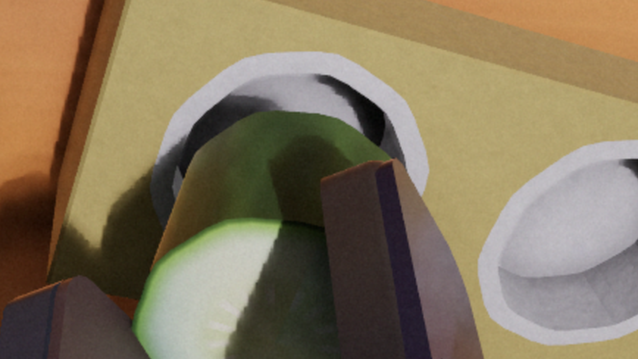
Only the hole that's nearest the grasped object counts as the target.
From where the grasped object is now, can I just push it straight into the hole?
No. Tilt the grasped object's tail end 13° right and 4° to the far side, pivoting on its leading end. Move the grasped object 0.7 mm right and 2.8 mm to the far side. Then slide it straight in.
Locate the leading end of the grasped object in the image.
(294,220)
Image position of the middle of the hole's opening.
(290,179)
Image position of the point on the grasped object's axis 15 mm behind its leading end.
(282,295)
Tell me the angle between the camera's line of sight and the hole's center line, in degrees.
34
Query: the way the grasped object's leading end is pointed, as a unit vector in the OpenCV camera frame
[0.12, -0.49, 0.87]
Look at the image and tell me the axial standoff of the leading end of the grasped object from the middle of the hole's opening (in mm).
13.6
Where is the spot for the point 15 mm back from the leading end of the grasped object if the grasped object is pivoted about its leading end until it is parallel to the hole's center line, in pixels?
(313,297)
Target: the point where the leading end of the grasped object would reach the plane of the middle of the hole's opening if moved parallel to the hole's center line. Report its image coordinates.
(280,163)
